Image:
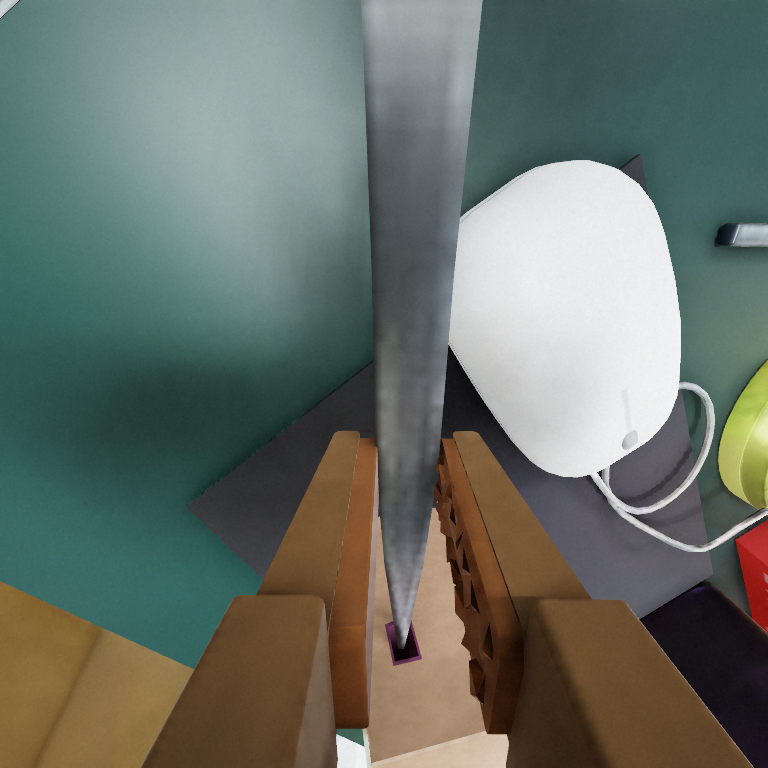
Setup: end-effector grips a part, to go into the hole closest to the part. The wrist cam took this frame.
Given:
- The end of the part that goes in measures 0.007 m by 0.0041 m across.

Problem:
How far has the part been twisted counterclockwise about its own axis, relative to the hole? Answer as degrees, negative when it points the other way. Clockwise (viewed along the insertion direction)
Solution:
-13
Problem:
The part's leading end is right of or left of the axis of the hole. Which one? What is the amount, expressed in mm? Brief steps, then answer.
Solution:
Leading end at (400, 634), hole at (402, 640)
Gap along the axis ≈ 1.8 mm
Pushed straight in, it lands at (400, 638)
Its miss has a component of 1.8 px left
Scale that way ≈ 3.66 px/mm
Offset = 1.8 / 3.66 = 0.5 mm
Answer: 0.5 mm left
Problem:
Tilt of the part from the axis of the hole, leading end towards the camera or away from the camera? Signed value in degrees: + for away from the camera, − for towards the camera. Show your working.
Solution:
Leading end at (400, 634)
50 mm back along its center line: (404, 519)
If it were straight, that would be at (402, 487)
The difference has a component of 28.5 px towards the camera
At about 3.4 px/mm, that's 28.5 / 3.4 = 8.4 mm
Its tail end leans asin(8.4 / 50) = 10° that way, so its leading end points away from the camera
Answer: 10
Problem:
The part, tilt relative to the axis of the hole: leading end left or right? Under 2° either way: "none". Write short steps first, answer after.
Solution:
Leading end at (400, 634)
50 mm back along its center line: (404, 519)
If it were straight, that would be at (402, 487)
The difference has a component of 2.1 px right
At about 4.84 px/mm, that's 2.1 / 4.84 = 0.4 mm
Its tail end leans asin(0.4 / 50) = 0° that way
Answer: none
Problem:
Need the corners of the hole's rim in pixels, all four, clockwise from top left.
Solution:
(387, 625), (409, 620), (418, 655), (395, 661)
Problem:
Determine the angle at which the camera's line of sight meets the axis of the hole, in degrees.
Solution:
31
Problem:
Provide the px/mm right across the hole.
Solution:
3.7
